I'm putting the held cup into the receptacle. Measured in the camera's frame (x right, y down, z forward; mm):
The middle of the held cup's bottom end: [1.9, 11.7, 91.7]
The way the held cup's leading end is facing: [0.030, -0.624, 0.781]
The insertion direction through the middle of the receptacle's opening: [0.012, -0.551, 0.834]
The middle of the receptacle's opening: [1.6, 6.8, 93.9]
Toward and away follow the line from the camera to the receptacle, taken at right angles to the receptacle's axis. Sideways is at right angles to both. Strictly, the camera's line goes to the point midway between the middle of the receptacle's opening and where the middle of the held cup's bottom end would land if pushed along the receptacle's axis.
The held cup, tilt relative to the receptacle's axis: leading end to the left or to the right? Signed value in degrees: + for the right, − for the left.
+1
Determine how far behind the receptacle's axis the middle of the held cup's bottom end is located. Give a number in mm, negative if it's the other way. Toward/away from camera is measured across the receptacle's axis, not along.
+3
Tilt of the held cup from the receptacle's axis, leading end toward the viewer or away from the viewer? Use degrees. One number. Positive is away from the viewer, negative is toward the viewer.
-5
